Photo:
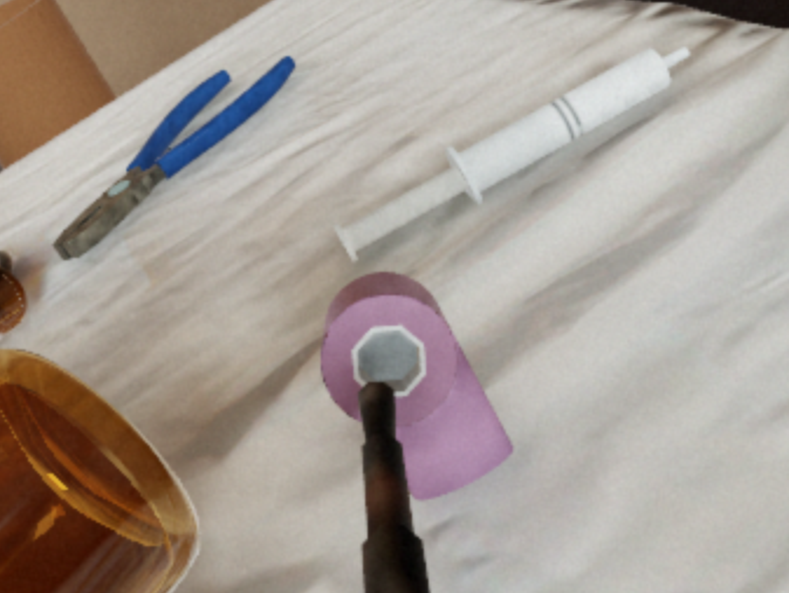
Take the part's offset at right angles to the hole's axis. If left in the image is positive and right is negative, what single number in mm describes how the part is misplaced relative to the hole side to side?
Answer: +3 mm
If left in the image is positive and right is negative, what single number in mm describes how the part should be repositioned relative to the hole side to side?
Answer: -3 mm
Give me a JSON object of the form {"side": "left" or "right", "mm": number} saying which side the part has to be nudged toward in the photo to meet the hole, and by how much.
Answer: {"side": "right", "mm": 3}
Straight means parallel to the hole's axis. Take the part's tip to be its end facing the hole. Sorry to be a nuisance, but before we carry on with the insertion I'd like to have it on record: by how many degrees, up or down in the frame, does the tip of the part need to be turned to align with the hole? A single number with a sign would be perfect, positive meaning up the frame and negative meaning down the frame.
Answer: -13°
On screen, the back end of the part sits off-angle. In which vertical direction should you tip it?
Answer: Up
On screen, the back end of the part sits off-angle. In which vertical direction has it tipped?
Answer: Down
